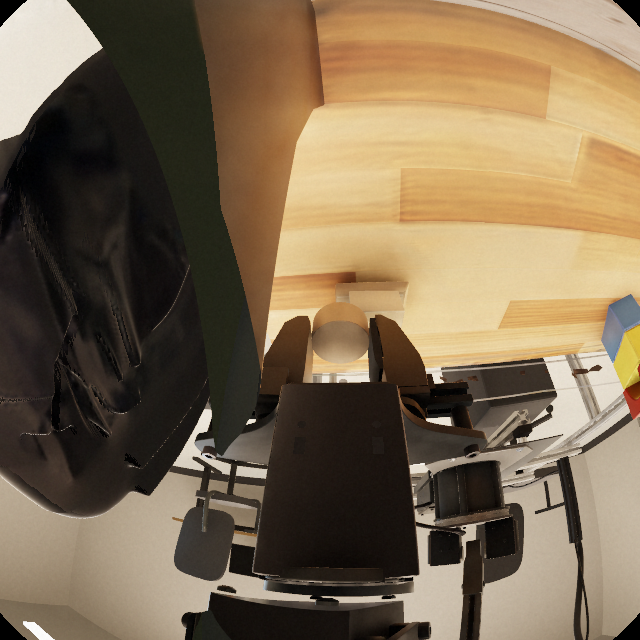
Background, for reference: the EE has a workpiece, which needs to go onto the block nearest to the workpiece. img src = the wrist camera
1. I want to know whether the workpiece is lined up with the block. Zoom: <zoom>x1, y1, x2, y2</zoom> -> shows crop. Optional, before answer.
<zoom>230, 210, 450, 430</zoom>
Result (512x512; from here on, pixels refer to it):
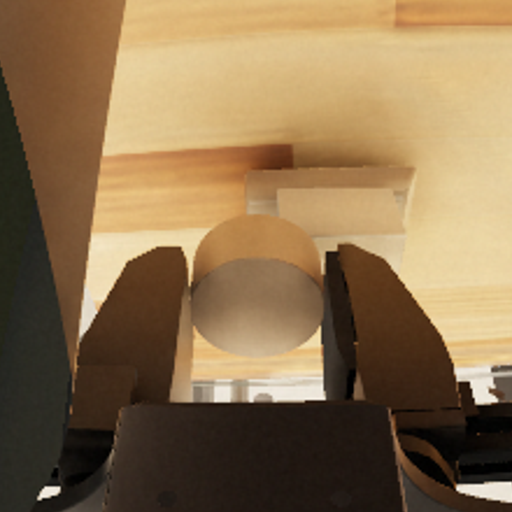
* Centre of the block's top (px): [339, 278]
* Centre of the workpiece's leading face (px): [257, 265]
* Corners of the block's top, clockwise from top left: [277, 236], [408, 235], [391, 315], [276, 316]
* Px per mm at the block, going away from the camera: 2.7
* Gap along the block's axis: 9.3 mm
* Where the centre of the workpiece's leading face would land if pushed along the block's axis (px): [257, 233]

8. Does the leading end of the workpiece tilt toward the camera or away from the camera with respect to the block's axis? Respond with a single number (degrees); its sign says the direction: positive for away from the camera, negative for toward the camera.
10

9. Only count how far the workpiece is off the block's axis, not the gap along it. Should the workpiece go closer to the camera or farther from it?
Farther
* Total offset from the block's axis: 24.9 mm
